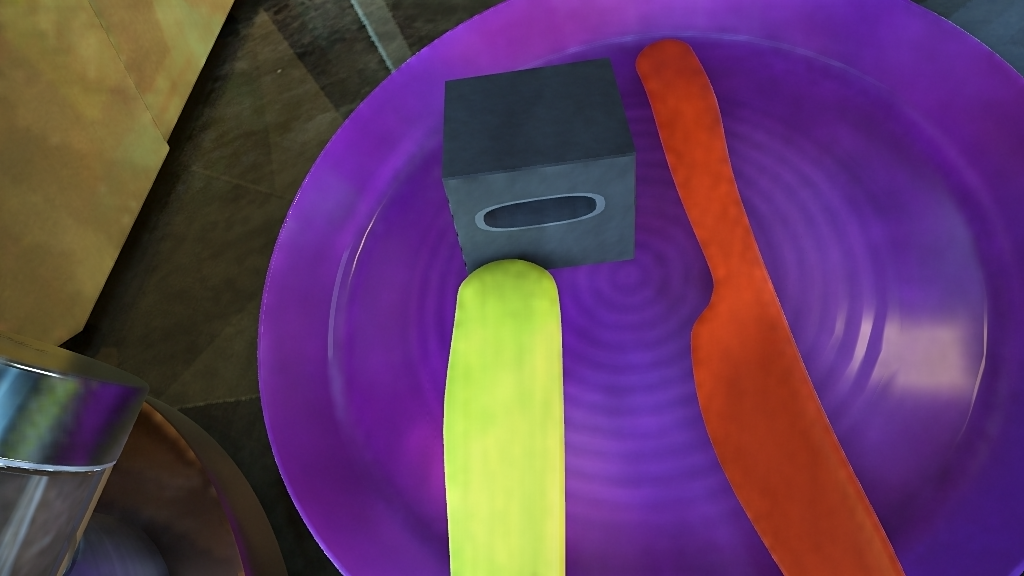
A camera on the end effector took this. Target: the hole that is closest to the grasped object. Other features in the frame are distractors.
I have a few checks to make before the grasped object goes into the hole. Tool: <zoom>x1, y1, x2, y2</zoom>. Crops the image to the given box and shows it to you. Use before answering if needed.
<zoom>240, 6, 810, 576</zoom>
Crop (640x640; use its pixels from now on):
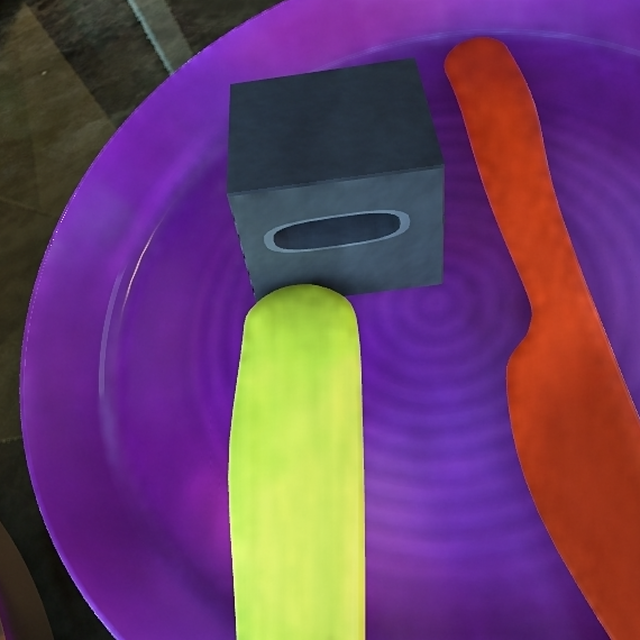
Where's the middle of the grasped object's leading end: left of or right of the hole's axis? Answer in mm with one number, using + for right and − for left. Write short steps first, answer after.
Leading end at (297, 288), hole at (336, 231)
Gap along the axis ≈ 0.7 mm
Pushed straight in, it lands at (297, 285)
Its miss has a component of 43.8 px left
Scale that way ≈ 5.88 px/mm
Offset = 43.8 / 5.88 = 7.4 mm
Final answer: -7.4
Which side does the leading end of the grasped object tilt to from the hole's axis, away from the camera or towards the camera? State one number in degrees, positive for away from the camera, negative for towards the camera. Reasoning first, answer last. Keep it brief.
If it were straight, the grasped object would be seen about 47° from end-on
It's seen about 41° from end-on
Its tail end leans 47 - 41 = 6° towards the camera, so its leading end points away from the camera
Final answer: 6
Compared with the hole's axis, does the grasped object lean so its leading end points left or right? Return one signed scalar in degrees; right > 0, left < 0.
1
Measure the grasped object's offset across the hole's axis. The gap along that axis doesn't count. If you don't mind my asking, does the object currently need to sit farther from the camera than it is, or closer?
closer
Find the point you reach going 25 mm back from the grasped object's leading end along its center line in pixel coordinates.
(299, 397)
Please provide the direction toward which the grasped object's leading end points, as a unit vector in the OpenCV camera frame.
[-0.02, -0.69, 0.72]
